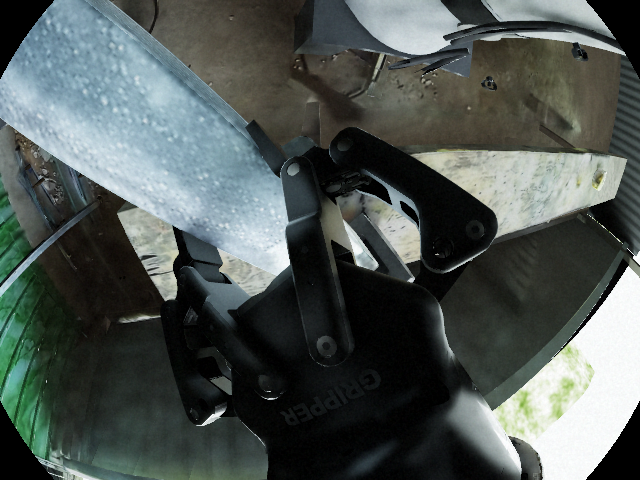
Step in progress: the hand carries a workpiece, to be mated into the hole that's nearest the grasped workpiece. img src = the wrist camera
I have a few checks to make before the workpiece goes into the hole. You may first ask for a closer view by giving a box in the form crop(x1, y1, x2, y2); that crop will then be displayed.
crop(150, 30, 440, 320)
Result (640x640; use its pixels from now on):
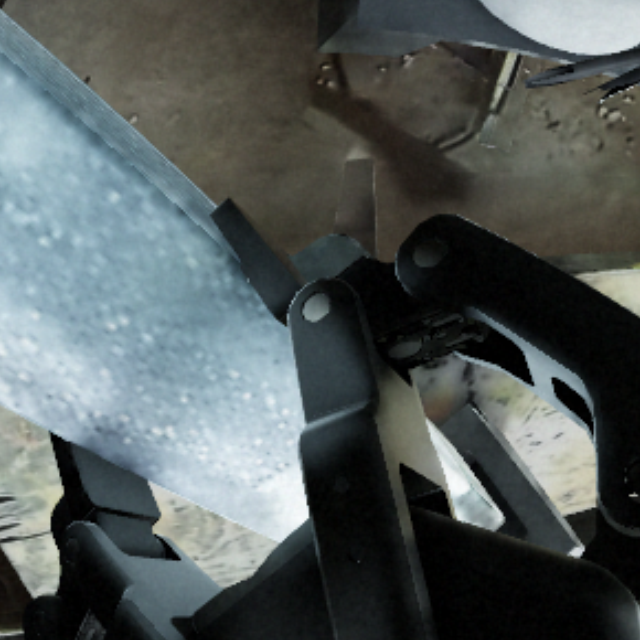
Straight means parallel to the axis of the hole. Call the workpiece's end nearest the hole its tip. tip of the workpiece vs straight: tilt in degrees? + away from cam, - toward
-4°
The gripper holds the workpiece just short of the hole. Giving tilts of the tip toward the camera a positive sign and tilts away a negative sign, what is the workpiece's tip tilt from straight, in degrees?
+4°
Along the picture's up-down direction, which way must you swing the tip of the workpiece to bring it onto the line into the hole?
Upward
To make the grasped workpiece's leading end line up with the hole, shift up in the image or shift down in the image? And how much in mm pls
0.2 mm down
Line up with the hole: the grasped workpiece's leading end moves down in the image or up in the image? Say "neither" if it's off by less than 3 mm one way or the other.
neither
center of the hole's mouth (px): [452, 526]
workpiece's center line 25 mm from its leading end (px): [400, 496]
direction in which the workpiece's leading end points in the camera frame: [0.50, 0.39, 0.77]
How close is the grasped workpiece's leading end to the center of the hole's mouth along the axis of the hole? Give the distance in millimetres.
Unclear at this size: roughly 14 to 41 mm. A closer look would settle it.
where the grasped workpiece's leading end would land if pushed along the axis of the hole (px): [451, 525]
